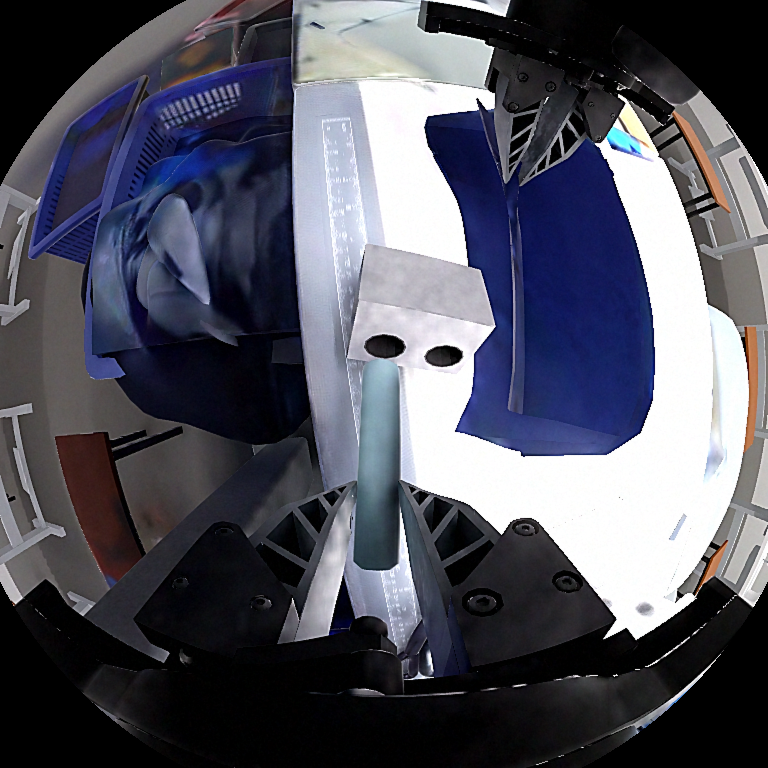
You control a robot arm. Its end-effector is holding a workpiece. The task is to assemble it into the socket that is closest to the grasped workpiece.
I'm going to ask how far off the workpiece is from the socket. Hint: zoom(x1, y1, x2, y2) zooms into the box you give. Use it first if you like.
zoom(260, 290, 500, 530)
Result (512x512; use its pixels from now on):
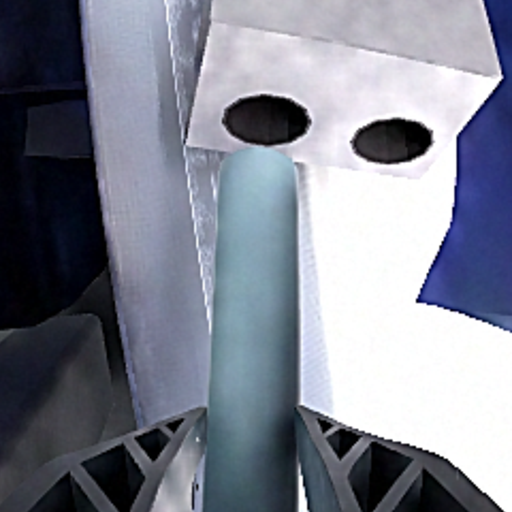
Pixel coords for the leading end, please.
x=258, y=160
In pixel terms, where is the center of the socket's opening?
x=266, y=121
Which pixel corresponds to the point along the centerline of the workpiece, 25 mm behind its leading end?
x=255, y=260
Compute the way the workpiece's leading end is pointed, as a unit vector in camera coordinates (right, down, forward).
[0.02, -0.87, 0.50]
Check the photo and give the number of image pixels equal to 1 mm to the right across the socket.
4.2
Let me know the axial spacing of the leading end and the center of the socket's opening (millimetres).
12.2
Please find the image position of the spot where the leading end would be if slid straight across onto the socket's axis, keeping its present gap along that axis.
x=264, y=164
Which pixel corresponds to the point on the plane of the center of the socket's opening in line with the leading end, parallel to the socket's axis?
x=260, y=117
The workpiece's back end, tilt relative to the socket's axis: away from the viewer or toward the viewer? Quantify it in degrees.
0°
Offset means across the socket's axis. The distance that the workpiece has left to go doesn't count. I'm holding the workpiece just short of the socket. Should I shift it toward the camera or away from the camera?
I should shift it away from the camera.
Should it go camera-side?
No.
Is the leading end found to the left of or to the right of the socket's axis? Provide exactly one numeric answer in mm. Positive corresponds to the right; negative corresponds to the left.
-1.5
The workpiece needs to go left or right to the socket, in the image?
Right
